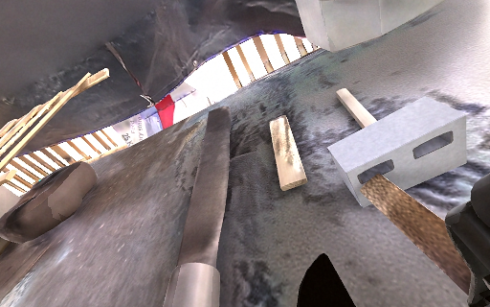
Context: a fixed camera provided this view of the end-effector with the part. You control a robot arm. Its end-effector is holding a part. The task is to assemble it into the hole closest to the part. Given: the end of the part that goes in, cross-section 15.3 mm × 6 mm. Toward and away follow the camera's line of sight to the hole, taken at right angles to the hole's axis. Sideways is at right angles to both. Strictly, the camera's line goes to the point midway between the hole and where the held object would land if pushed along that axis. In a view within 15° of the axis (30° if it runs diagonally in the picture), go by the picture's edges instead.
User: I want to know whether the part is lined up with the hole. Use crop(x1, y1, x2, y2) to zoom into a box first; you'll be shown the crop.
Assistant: crop(300, 130, 450, 280)
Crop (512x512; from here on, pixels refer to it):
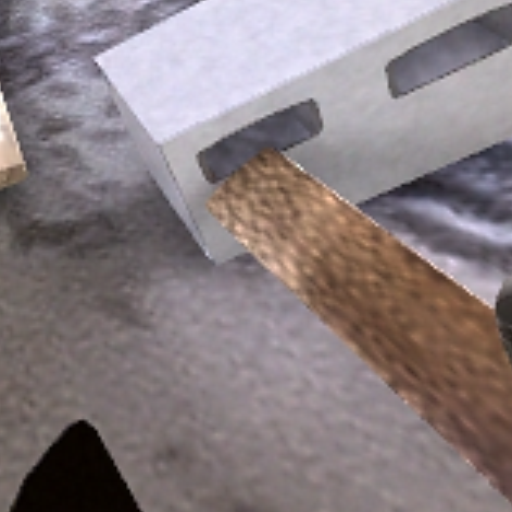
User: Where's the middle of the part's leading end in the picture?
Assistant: (242, 181)
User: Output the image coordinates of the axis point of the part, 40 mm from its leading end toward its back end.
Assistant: (455, 361)
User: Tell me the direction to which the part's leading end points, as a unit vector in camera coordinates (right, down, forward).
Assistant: [-0.16, -0.44, 0.88]
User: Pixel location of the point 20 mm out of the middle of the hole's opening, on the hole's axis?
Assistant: (337, 226)
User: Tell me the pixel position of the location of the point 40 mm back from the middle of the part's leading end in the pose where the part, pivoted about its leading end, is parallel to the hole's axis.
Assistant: (416, 389)
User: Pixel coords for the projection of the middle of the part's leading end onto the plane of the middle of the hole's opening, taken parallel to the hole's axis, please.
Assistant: (237, 175)
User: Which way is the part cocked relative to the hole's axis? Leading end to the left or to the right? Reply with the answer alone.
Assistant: Left
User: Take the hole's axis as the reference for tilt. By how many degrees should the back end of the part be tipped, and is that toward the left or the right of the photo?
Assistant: 8.4°, toward the left.
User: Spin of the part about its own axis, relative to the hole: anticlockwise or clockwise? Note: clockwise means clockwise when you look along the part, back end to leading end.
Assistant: Anticlockwise
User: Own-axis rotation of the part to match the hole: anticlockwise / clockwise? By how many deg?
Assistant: Clockwise, 17.5°
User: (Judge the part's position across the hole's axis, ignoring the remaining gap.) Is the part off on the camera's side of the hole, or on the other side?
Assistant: the other side
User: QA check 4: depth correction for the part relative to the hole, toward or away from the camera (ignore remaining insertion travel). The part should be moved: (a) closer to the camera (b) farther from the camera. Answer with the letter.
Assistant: a
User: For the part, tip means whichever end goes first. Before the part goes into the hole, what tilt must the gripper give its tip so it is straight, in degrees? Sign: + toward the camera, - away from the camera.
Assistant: +2.0°
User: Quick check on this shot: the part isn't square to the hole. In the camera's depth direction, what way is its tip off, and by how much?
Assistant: Away from the camera, 2.0°
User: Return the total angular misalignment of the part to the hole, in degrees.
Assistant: 8.6°
